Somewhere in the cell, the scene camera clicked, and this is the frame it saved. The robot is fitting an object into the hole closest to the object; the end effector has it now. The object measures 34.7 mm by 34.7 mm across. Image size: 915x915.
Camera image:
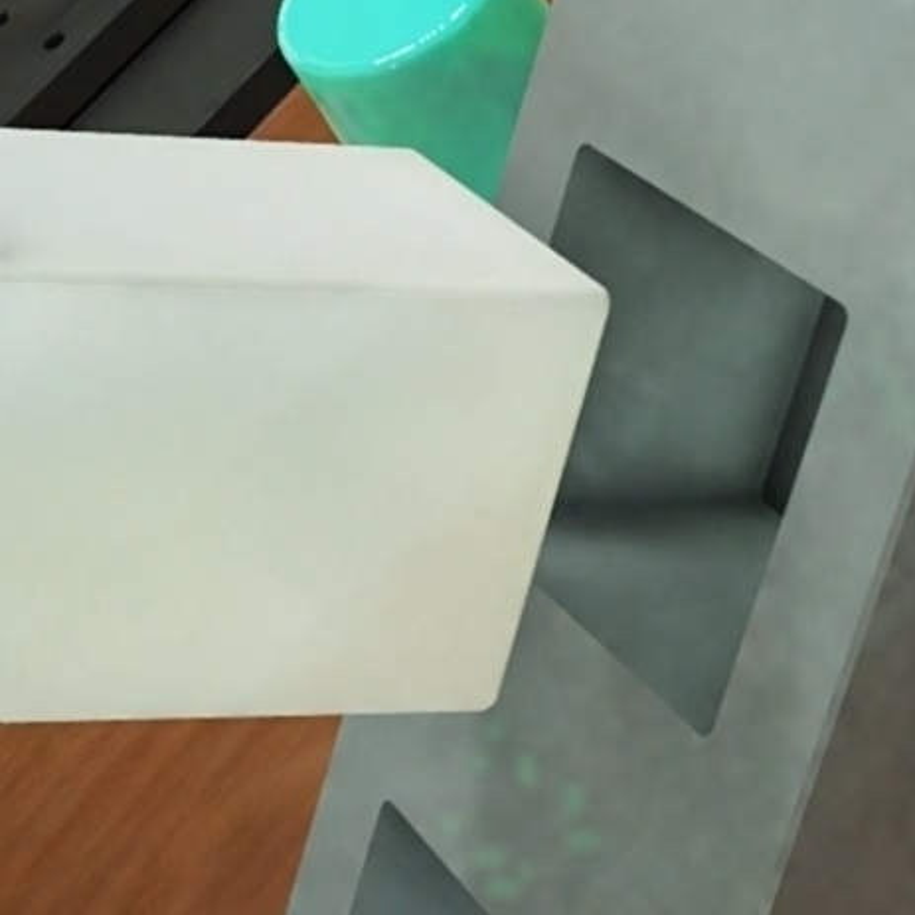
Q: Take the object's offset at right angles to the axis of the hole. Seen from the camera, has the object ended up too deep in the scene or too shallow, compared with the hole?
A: Too deep
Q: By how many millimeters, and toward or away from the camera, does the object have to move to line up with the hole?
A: 2 mm toward the camera.
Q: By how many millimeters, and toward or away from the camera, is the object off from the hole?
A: 2 mm away from the camera.
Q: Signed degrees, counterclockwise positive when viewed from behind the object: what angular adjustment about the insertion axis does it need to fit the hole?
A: -2
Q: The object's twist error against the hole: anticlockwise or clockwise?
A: The twist error is anticlockwise.
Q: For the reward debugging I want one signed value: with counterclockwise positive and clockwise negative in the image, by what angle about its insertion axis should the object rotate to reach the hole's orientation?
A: -2°
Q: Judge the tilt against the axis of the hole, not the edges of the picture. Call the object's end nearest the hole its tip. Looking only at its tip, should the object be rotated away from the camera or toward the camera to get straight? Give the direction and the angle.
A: Away from the camera, 4°
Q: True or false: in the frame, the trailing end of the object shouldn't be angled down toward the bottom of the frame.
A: False
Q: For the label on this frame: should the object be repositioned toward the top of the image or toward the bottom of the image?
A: Bottom
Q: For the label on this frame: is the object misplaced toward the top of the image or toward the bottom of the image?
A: Top
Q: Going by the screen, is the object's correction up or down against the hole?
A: The correction is down on the screen.
